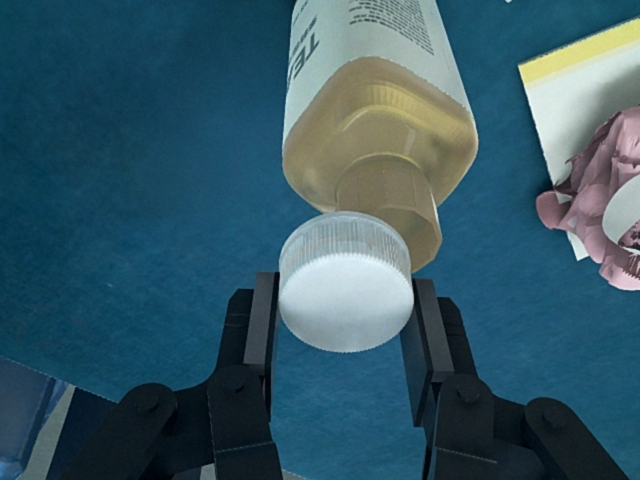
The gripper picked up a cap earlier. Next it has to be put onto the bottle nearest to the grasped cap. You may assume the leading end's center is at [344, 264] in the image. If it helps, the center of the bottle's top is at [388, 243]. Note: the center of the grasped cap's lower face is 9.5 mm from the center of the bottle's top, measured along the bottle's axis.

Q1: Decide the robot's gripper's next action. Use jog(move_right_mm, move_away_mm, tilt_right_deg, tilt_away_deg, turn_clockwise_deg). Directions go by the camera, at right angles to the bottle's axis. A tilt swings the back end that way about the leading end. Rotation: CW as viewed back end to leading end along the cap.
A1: jog(13.6, 2.4, -1, 9, 0)
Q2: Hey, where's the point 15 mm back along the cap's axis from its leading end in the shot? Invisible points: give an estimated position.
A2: [345, 299]
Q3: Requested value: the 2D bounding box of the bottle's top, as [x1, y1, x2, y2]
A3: [336, 204, 441, 278]
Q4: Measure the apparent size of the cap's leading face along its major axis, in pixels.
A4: 130 px
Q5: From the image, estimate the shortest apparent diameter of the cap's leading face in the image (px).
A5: 101 px
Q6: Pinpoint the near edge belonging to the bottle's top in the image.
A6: [387, 204]
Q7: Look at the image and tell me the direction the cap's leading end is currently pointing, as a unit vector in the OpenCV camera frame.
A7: [0.01, -0.59, 0.80]
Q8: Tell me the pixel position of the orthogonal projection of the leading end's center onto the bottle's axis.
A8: [391, 266]
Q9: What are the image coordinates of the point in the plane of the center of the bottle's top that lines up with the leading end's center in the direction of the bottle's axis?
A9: [343, 241]
